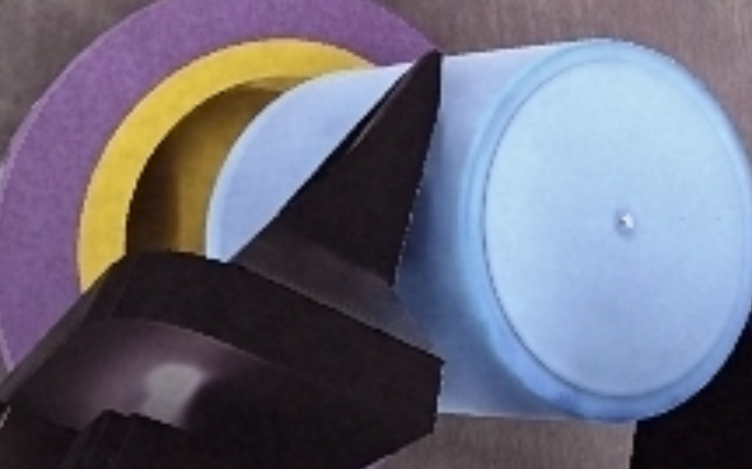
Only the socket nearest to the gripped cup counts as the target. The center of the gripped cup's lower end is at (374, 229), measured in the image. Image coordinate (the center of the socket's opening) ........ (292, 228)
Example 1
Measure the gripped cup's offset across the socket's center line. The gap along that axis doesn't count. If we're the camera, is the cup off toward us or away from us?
away from us

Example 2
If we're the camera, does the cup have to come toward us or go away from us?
toward us

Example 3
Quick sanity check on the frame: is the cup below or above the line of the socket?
Above

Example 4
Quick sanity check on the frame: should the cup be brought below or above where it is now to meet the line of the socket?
Below

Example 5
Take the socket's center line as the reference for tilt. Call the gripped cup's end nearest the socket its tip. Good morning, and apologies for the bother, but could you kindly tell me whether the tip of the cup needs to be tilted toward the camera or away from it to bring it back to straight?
Toward

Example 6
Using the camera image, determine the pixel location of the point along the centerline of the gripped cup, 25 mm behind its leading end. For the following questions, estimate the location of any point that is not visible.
(413, 228)

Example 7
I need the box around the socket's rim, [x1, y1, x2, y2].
[125, 76, 430, 392]

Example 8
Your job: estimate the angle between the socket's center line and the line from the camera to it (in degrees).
19

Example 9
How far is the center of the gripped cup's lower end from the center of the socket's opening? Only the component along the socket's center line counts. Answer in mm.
Hard to tell from this far: probably 18 to 43 mm. A closer look would settle it.

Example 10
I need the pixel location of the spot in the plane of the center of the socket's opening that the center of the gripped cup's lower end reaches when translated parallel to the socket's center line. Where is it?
(339, 226)

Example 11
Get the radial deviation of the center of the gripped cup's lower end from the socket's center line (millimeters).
13.3
